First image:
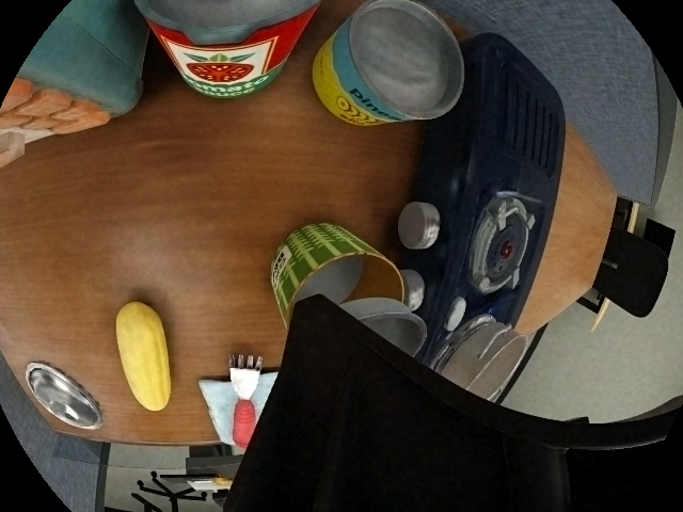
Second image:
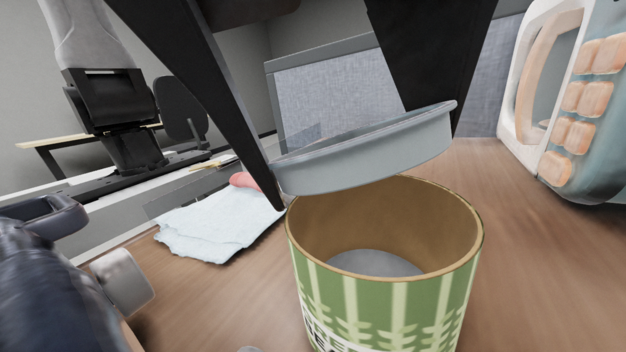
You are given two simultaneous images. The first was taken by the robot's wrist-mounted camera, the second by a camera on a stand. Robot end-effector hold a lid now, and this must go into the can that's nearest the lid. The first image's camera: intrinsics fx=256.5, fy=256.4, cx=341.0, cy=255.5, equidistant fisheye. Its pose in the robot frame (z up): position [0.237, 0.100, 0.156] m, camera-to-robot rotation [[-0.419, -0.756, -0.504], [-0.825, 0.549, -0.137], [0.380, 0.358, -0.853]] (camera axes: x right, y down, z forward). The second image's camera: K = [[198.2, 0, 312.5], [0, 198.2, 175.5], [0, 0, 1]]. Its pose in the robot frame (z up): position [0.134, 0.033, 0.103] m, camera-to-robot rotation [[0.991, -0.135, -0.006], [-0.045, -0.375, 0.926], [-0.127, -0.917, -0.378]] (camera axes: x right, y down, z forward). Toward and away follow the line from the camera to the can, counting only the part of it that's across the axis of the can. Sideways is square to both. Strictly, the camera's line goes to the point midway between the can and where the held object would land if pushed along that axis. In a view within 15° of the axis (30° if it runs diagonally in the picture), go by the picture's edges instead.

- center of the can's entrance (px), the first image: x=350, y=312
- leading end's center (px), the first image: x=351, y=342
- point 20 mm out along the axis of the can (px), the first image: x=369, y=337
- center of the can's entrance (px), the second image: x=370, y=205
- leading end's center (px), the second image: x=357, y=162
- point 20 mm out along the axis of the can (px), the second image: x=369, y=152
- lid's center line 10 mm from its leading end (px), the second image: x=349, y=136
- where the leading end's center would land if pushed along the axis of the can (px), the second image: x=358, y=196
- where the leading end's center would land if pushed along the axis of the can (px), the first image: x=339, y=324
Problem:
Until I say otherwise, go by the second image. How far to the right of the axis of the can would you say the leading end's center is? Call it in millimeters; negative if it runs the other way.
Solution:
-4.3
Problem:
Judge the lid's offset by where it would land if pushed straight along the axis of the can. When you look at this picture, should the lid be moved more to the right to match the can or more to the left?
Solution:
right
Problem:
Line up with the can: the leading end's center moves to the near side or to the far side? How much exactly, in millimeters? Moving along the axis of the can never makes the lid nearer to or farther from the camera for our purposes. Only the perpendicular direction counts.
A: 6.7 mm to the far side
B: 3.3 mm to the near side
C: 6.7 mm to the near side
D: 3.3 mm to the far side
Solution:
C
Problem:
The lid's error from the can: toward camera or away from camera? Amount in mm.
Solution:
Away from camera, 6.7 mm.
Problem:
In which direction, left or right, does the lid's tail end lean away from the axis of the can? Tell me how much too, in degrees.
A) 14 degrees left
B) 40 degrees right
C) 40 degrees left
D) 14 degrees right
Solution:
A
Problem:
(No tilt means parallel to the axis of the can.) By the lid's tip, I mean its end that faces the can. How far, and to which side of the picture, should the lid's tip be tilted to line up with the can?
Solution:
14° to the left
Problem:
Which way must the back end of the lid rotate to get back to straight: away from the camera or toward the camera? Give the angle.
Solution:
Toward the camera, 8°
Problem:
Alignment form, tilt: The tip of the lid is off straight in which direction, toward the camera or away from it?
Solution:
The tip is off straight by 8° toward the camera.
